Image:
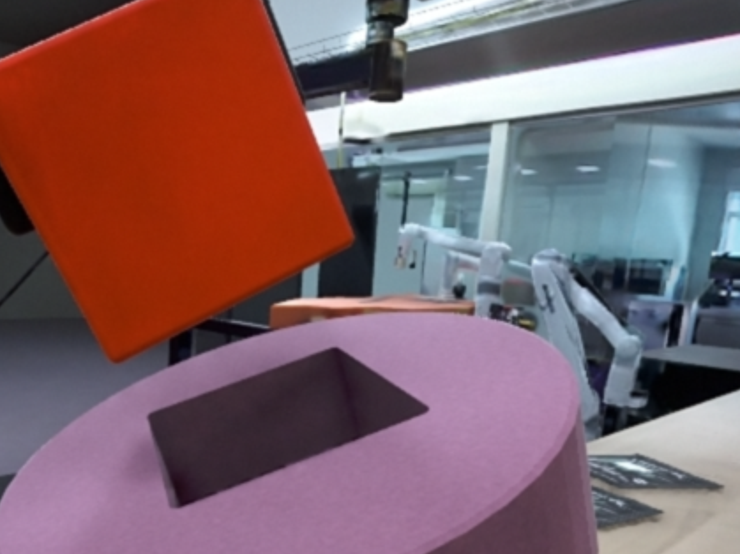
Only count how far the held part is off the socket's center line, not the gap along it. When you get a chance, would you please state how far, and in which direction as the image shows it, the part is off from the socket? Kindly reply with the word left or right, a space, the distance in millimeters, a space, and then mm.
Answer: left 3.5 mm

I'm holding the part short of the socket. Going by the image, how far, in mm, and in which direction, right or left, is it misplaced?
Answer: 3.5 mm, left

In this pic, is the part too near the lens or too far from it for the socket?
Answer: Too far

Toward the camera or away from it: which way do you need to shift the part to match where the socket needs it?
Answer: Toward

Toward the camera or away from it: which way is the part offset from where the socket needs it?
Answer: Away

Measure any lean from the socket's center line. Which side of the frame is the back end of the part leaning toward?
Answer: Left

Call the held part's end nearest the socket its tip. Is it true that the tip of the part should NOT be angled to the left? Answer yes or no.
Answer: no
